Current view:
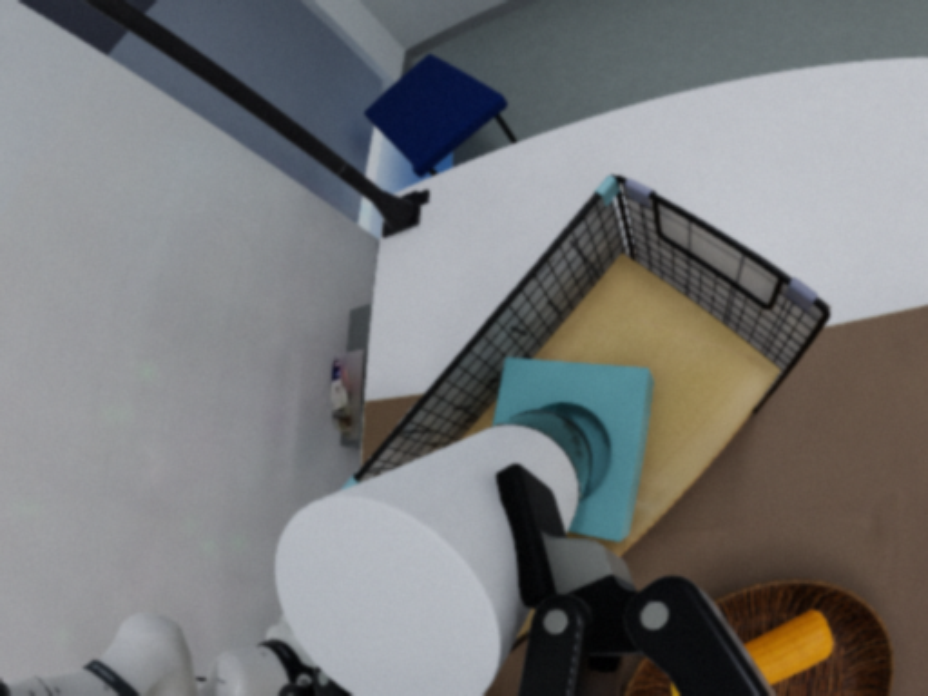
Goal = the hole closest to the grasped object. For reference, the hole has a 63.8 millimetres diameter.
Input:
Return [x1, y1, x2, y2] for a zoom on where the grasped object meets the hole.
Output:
[180, 130, 670, 620]
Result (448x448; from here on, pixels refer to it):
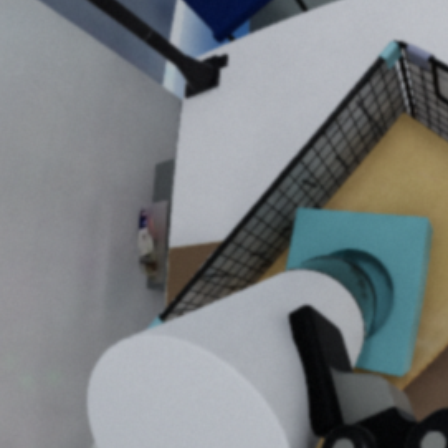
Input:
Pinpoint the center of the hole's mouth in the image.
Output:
(346, 296)
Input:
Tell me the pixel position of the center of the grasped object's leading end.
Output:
(329, 301)
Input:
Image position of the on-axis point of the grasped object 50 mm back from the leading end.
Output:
(311, 320)
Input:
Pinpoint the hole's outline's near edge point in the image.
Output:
(393, 303)
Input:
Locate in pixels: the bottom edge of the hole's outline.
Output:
(337, 342)
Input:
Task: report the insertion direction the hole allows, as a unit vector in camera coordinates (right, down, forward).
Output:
[0.50, 0.28, 0.82]
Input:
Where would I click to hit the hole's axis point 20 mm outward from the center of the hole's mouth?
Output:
(337, 294)
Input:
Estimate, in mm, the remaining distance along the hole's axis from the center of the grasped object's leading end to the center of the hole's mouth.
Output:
Can't tell exactly at this size: roughly 0 to 22 mm. A closer look would help.
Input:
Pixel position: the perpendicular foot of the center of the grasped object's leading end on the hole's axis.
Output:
(341, 294)
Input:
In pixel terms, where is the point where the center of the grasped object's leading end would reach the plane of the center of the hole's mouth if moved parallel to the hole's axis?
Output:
(335, 302)
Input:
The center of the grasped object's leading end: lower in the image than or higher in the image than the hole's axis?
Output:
Lower
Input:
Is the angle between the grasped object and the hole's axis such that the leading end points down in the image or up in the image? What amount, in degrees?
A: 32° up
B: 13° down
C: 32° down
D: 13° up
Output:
D
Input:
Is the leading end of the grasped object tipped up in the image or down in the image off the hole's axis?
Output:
Up
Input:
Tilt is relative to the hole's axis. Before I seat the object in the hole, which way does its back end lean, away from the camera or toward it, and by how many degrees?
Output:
Toward the camera, by 11 degrees.
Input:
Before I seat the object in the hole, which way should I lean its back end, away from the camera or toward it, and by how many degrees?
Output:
Away from the camera, by 11 degrees.
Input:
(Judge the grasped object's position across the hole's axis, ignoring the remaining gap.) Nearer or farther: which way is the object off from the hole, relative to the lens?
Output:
Farther
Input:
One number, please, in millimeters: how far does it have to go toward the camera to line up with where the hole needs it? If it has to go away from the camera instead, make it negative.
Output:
+6.9 mm
